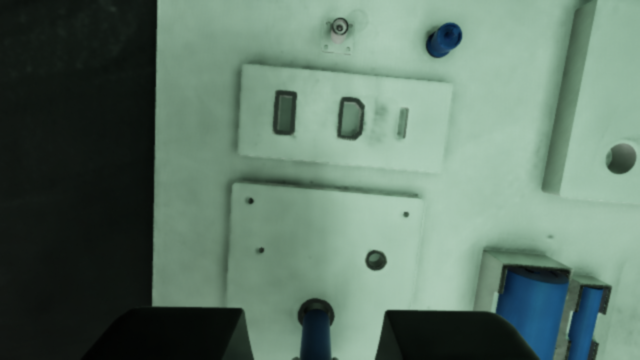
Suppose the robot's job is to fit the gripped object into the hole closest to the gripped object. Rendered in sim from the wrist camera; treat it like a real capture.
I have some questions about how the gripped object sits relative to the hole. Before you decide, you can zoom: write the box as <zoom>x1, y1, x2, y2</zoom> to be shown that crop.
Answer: <zoom>270, 260, 370, 360</zoom>
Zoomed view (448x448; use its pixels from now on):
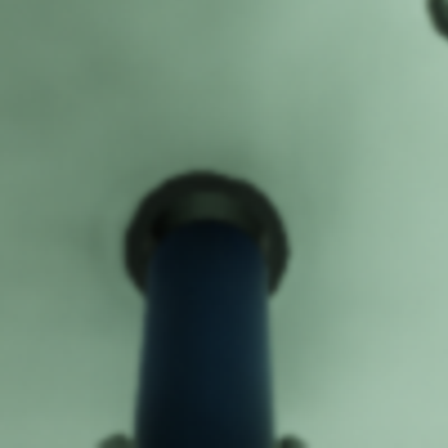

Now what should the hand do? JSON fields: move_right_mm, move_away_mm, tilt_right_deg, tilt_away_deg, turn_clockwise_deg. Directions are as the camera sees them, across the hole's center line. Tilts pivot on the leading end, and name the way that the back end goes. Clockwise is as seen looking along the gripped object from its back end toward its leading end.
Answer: {"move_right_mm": -0.1, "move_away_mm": -2.0, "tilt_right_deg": 0, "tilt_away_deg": 0, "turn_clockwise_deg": 0}
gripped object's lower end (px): (207, 271)
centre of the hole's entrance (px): (206, 250)
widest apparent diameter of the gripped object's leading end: 119 px
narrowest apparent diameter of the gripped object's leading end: 110 px
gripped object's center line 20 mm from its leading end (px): (205, 373)
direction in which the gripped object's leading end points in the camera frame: [0.00, -0.13, 0.99]
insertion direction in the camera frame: [-0.01, -0.13, 0.99]
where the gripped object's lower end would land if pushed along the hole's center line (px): (207, 264)
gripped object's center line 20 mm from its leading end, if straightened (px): (206, 373)
